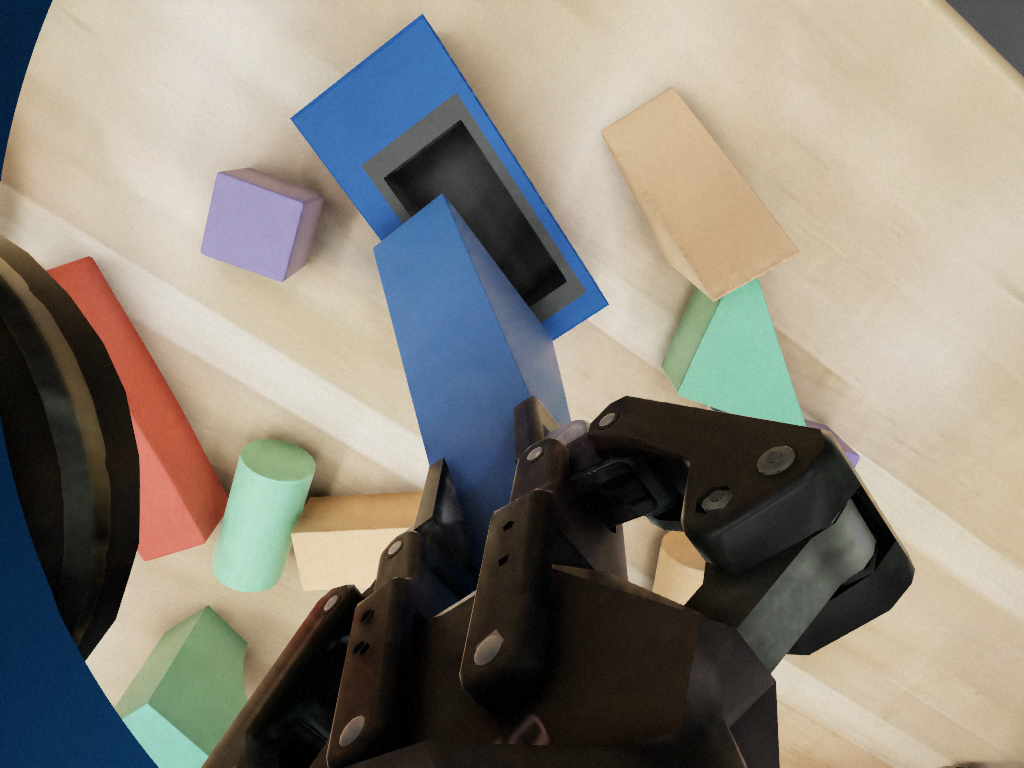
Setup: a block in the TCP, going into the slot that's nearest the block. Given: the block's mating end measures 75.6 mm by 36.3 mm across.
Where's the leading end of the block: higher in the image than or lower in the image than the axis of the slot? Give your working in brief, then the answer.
Leading end at [465, 294], slot at [478, 231]
Gap along the axis ≈ 6.8 mm
Pushed straight in, it lands at [466, 290]
Its miss has a component of 58.8 px down in the image
Scale that way ≈ 2.39 px/mm
Offset = 58.8 / 2.39 = 24.6 mm
Answer: lower

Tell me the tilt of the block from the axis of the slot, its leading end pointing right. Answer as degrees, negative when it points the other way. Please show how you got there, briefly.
Leading end at [465, 294]
50 mm back along its center line: [461, 335]
If it were straight, that would be at [457, 328]
The difference has a component of 3.7 px right
At about 2.89 px/mm, that's 3.7 / 2.89 = 1.3 mm
Its back end leans asin(1.3 / 50) = 1° that way, so its leading end points left
Answer: -1

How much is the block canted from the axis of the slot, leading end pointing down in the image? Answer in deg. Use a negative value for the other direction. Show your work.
Leading end at [465, 294]
50 mm back along its center line: [461, 335]
If it were straight, that would be at [457, 328]
The difference has a component of 7.4 px down in the image
At about 2.78 px/mm, that's 7.4 / 2.78 = 2.7 mm
Its back end leans asin(2.7 / 50) = 3° that way, so its leading end points up in the image
Answer: -3

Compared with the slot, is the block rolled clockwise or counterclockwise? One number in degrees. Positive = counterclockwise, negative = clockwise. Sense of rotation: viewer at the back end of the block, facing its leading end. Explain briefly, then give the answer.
Across its leading end, its midline runs from [431, 319] to [500, 268]
Matched to the slot, that would run from [430, 317] to [501, 269]
So it's rolled about 2° counterclockwise
Answer: +2

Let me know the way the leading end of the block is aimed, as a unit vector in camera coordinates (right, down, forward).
[-0.04, -0.41, 0.91]

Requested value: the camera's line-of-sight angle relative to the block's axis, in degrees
17°
